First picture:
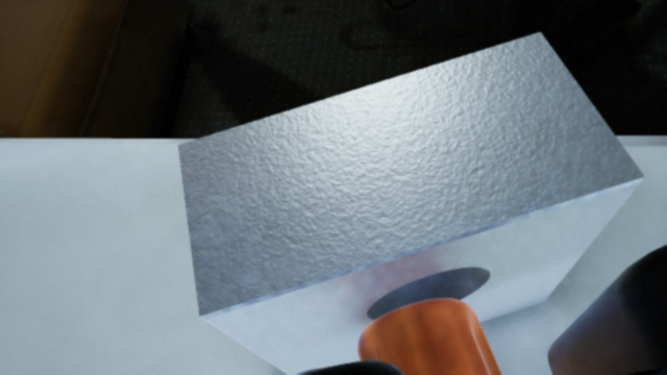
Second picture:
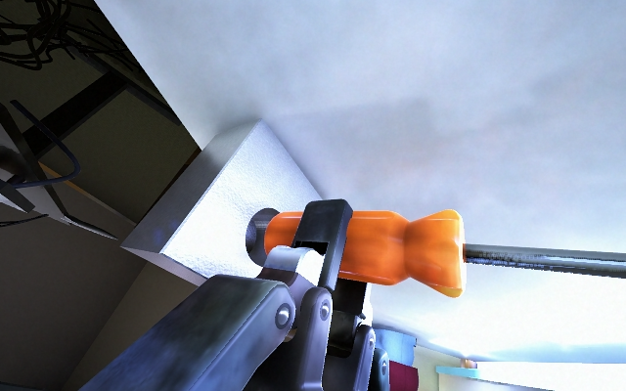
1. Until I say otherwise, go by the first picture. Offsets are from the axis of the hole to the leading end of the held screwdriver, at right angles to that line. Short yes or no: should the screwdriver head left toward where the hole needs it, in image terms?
No

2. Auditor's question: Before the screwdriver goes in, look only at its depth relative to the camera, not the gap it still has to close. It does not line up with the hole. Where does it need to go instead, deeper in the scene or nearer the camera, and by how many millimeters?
Nearer the camera, 2 mm

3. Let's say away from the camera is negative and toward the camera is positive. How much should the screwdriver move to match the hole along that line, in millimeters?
+2 mm
